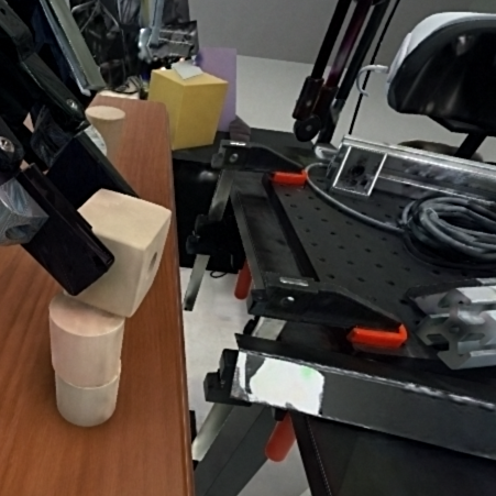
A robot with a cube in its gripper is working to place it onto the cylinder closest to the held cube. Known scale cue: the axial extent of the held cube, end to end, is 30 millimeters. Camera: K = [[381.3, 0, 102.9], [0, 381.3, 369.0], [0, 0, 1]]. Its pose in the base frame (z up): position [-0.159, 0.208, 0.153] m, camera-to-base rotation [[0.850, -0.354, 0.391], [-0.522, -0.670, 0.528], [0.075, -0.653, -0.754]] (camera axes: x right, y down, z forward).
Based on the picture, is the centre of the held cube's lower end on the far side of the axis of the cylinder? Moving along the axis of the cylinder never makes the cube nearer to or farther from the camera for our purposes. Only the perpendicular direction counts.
Yes
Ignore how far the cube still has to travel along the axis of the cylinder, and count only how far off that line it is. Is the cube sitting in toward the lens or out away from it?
out
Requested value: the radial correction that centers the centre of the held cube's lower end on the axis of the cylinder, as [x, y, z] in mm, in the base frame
[-13.4, -5.3, 0.0]
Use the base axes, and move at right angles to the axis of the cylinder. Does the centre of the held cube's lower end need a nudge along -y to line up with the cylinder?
Yes
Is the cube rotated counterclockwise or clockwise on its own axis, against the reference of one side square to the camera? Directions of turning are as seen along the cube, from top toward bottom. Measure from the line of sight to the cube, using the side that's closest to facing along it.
Clockwise
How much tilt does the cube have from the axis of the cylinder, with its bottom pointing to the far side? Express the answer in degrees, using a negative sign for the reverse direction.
1
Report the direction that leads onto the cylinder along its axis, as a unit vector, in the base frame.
[0.00, 0.00, -1.00]
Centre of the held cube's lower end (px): (110, 286)
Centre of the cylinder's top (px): (87, 308)
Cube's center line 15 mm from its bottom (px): (116, 253)
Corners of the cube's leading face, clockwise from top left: (94, 256), (155, 278), (130, 321), (61, 295)
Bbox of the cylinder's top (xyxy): [48, 285, 125, 335]
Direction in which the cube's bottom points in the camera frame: [-0.11, 0.64, 0.76]
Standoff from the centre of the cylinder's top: 2.1 mm
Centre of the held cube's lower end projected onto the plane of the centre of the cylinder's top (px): (110, 290)
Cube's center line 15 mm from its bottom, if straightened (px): (114, 252)
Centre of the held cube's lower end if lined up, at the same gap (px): (87, 304)
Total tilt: 2°
